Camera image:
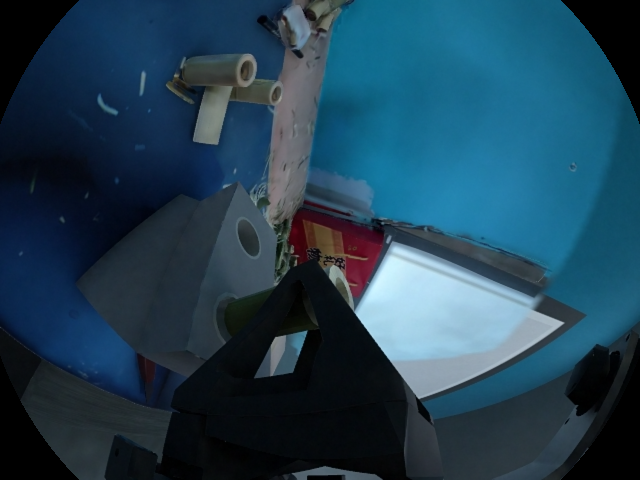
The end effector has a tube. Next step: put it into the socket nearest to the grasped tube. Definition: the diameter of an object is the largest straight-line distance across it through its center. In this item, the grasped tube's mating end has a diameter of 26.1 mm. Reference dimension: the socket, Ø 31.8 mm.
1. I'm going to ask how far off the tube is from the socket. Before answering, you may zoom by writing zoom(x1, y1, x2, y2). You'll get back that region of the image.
zoom(190, 190, 420, 420)
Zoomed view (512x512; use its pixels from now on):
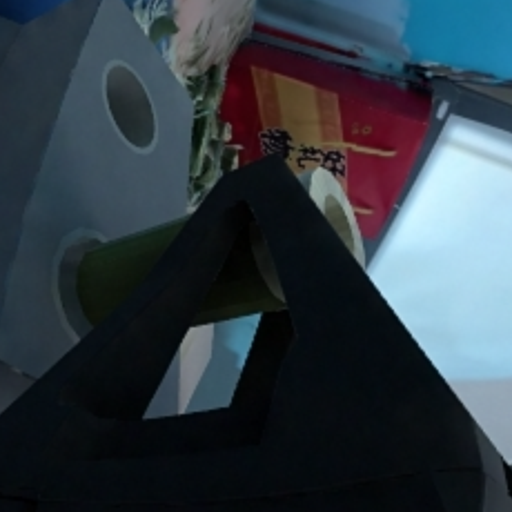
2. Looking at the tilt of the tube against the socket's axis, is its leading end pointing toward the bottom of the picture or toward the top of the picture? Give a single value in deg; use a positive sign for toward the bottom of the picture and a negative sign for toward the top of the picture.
1
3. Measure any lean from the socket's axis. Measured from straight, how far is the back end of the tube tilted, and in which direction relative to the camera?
8°, toward the camera
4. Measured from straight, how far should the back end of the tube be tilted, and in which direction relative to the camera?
8°, away from the camera
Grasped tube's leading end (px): [112, 292]
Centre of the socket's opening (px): [98, 293]
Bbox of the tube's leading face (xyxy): [76, 245, 145, 340]
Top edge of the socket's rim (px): [84, 236]
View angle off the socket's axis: 53°
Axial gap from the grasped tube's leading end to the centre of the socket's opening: 4.9 mm
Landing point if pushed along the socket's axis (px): [98, 295]
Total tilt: 8°
